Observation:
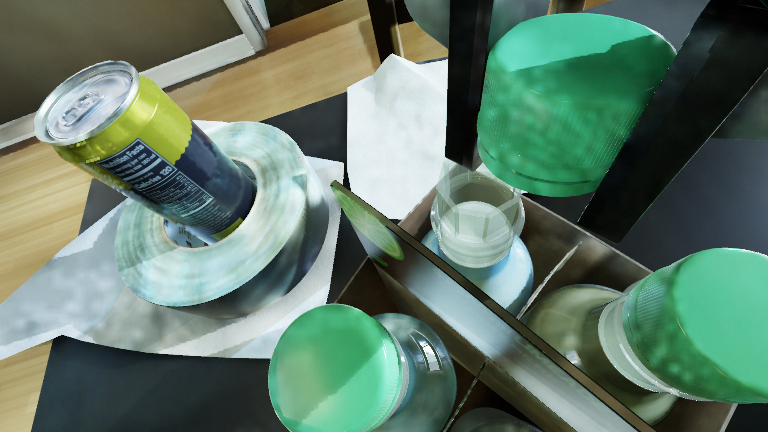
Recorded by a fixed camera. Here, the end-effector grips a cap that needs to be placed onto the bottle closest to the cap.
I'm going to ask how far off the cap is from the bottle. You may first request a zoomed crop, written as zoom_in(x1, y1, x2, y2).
zoom_in(360, 0, 700, 340)
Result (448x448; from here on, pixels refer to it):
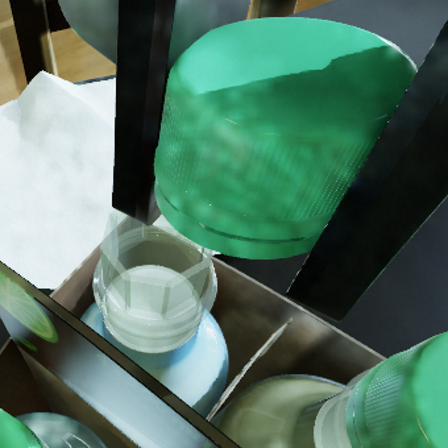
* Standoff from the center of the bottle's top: 16.0 mm
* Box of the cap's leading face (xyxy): [154, 139, 345, 260]
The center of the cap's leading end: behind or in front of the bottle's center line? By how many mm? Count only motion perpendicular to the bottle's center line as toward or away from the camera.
0.4 mm in front
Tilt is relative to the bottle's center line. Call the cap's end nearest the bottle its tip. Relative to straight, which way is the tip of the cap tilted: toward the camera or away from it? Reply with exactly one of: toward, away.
toward
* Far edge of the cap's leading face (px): (252, 139)
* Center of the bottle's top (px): (157, 237)
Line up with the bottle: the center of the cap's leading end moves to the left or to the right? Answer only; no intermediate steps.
Left
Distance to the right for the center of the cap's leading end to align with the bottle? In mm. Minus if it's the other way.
-11.6
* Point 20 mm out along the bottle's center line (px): (164, 161)
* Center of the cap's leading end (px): (245, 192)
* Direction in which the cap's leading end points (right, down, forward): [0.12, 0.60, 0.79]
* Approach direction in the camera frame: [0.20, 0.45, 0.87]
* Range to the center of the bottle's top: 8.4 cm
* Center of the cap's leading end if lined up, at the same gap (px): (162, 179)
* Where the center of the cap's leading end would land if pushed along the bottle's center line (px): (224, 251)
